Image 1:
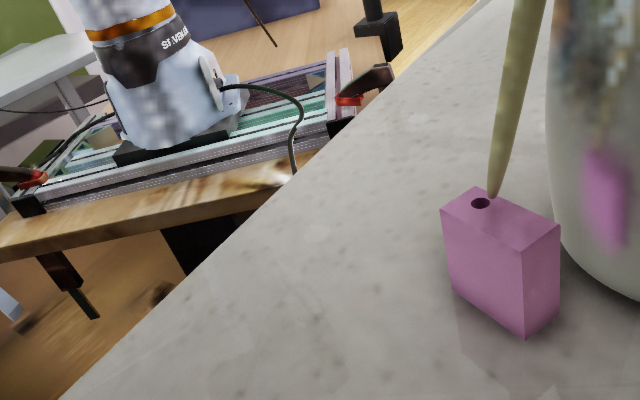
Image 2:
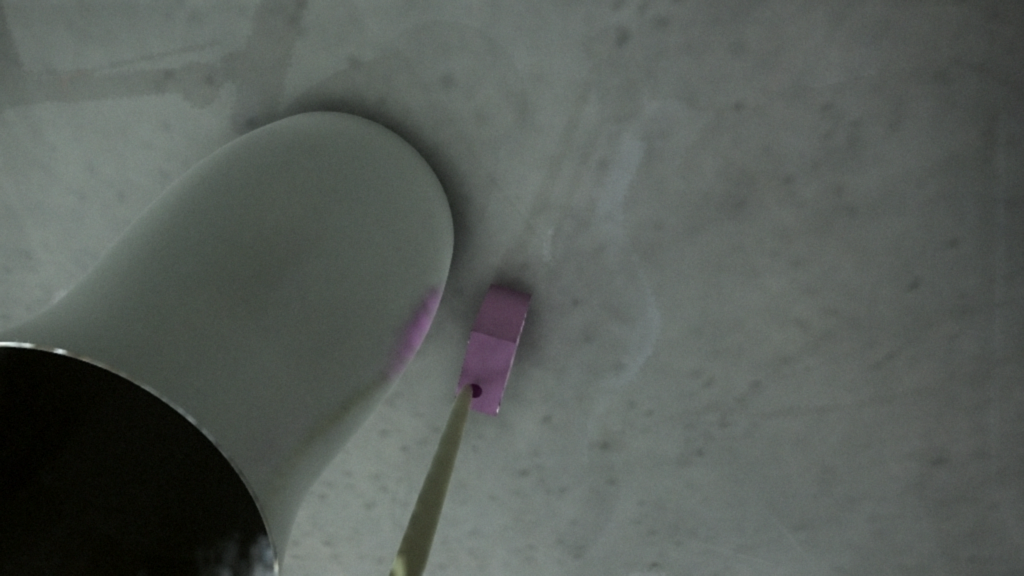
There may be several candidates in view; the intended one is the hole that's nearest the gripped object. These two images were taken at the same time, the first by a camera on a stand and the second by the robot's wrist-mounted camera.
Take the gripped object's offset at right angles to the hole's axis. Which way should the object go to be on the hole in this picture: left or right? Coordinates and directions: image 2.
right
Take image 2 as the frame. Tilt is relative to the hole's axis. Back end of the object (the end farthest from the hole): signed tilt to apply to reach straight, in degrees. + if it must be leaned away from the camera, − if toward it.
17°
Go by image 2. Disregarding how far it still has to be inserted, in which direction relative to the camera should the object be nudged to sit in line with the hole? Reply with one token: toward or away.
away
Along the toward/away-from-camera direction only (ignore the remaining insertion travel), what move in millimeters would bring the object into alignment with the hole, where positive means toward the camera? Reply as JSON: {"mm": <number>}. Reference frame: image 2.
{"mm": -2.1}
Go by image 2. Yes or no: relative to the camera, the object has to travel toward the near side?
No
